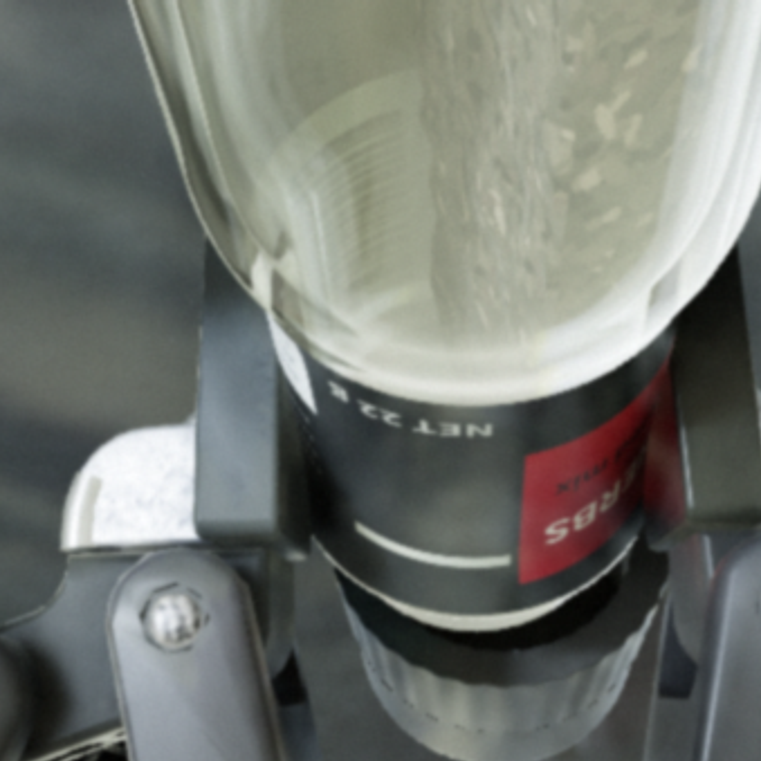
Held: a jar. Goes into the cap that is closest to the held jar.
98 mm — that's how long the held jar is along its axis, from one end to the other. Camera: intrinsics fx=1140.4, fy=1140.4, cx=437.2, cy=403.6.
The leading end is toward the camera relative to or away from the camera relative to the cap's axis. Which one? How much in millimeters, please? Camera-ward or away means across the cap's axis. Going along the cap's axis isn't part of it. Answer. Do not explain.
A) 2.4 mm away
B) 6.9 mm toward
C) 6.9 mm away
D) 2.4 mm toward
D
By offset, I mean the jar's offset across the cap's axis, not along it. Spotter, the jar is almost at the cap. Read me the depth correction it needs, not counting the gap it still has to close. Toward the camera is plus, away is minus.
-2.4 mm
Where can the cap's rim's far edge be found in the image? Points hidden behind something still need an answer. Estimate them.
(501,403)
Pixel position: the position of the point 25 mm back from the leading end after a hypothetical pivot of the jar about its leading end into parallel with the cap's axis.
(475,373)
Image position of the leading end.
(474,501)
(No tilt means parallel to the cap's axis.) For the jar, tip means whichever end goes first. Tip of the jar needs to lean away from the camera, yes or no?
No
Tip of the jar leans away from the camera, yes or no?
Yes
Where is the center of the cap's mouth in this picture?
(498,524)
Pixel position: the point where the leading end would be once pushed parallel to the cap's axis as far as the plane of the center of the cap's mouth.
(473,540)
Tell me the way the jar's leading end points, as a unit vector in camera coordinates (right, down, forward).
[0.03, 0.54, 0.84]
